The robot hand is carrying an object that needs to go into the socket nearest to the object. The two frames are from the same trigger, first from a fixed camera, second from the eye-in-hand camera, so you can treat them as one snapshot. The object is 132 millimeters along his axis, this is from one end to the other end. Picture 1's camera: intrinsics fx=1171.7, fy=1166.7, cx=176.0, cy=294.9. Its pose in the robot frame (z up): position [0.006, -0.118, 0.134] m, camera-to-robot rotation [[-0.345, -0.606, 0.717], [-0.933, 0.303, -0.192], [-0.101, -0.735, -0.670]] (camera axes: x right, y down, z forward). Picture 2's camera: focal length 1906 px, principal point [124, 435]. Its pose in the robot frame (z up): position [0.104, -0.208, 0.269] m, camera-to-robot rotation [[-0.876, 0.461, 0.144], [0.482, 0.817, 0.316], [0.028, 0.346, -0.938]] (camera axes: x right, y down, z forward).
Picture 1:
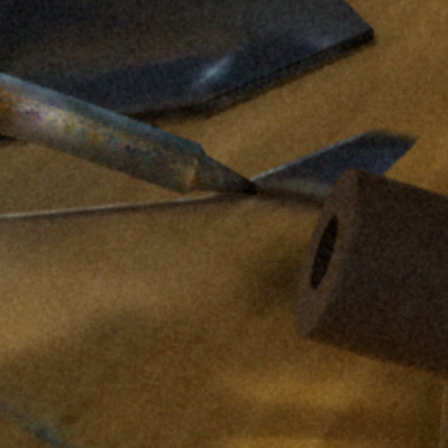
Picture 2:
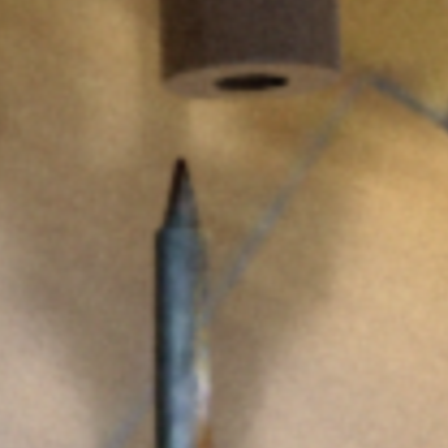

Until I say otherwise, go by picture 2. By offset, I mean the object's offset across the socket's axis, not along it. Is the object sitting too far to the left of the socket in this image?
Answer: Yes
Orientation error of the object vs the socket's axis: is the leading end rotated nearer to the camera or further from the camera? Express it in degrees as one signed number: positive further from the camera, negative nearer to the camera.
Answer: 0
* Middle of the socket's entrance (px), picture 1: [324, 252]
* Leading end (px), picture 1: [260, 191]
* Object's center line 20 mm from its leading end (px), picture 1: [107, 145]
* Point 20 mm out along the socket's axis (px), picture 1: [165, 205]
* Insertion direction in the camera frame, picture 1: [0.96, 0.28, 0.10]
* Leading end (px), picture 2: [180, 157]
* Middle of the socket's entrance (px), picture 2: [251, 82]
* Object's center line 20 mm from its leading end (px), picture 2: [186, 324]
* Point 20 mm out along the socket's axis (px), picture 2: [257, 249]
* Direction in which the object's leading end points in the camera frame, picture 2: [-0.04, -1.00, 0.03]
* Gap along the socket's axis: 8.6 mm
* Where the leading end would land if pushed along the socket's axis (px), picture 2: [177, 86]
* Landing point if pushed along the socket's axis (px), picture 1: [324, 210]
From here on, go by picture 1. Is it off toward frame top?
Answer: Yes
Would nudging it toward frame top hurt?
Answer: Yes
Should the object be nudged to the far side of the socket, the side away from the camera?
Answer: No
